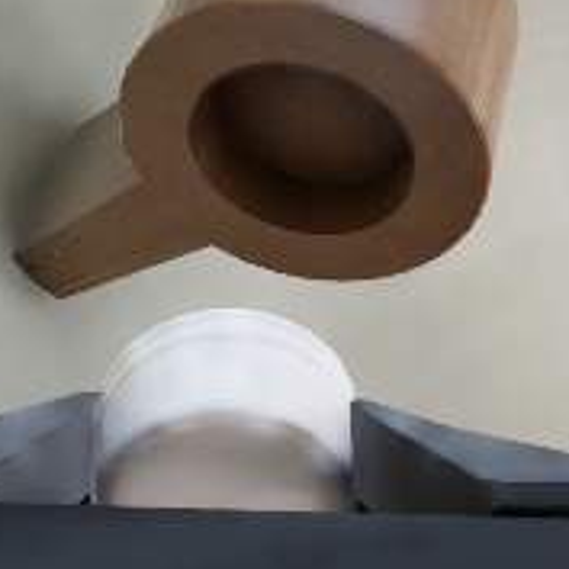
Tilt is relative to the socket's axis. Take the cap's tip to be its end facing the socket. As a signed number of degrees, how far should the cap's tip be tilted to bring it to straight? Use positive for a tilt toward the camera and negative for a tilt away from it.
+16.9°

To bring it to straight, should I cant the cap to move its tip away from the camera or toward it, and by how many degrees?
Tip toward the camera, 16.9°

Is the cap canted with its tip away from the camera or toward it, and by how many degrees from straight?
Tip away from the camera, 16.9°

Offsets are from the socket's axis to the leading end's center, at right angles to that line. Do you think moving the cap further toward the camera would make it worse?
No

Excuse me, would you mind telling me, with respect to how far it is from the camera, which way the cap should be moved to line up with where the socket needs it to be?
Nearer the camera

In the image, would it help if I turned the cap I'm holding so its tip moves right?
Yes

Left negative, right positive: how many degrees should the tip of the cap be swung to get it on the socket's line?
10.8°

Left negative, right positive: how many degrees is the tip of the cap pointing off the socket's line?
-10.8°
